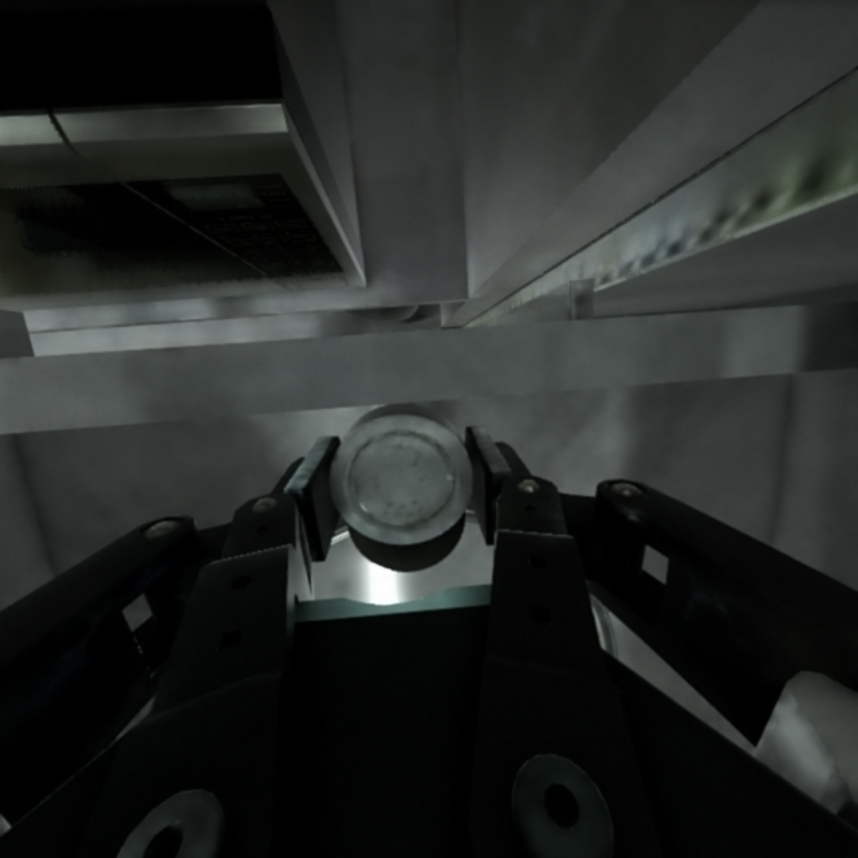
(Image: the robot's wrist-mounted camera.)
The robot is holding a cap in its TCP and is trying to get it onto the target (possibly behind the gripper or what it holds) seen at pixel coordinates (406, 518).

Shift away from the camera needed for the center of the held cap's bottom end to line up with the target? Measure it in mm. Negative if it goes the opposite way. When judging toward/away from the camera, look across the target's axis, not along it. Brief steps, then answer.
Leading end at x=403, y=465, target at x=406, y=518
Gap along the axis ≈ 5.3 mm
Pushed straight on, it lands at x=403, y=460
Its miss has a component of 57.7 px towards the camera
Scale that way ≈ 2.83 px/mm
Offset = 57.7 / 2.83 = 20.4 mm
Answer: 20.4

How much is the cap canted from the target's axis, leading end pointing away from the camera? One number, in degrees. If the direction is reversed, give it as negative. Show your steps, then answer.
Leading end at x=403, y=465
10 mm back along its center line: x=402, y=479
If it were straight, that would be at x=403, y=475
The difference has a component of 4.7 px away from the camera
At about 3.32 px/mm, that's 4.7 / 3.32 = 1.4 mm
Its back end leans asin(1.4 / 10) = 8° that way, so its leading end points towards the camera
Answer: -8

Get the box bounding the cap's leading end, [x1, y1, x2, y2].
[338, 403, 466, 520]

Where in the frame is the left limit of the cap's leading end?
x=338, y=465

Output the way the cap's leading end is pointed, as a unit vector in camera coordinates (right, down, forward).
[-0.05, -0.32, 0.95]

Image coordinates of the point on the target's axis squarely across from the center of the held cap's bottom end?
x=406, y=525

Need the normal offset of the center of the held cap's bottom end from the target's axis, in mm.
20.4
